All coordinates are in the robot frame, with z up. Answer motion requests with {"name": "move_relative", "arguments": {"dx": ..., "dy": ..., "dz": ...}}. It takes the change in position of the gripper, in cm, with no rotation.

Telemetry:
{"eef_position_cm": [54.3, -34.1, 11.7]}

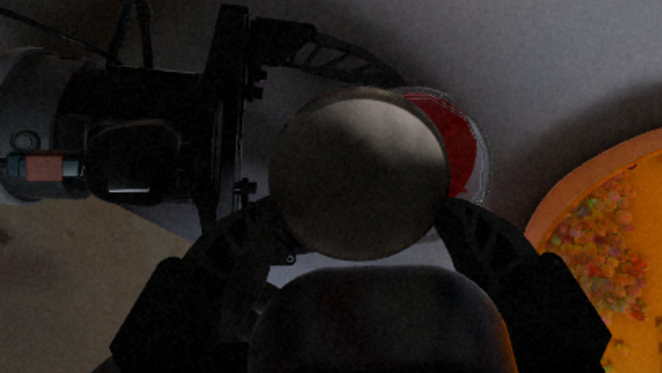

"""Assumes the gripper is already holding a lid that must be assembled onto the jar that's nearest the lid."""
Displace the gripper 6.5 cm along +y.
{"name": "move_relative", "arguments": {"dx": 0.0, "dy": 6.5, "dz": 0.0}}
